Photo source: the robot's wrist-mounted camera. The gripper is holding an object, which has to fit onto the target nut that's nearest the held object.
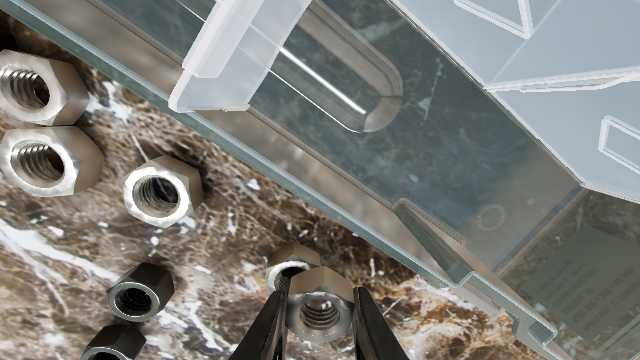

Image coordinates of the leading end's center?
[319, 292]
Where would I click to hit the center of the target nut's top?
[293, 283]
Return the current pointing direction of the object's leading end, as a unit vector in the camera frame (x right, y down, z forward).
[0.02, -0.30, 0.95]
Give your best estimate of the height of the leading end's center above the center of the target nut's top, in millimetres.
8.1
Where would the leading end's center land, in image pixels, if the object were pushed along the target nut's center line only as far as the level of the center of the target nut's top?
[318, 278]
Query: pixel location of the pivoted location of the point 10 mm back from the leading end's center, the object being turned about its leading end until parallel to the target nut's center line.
[321, 312]
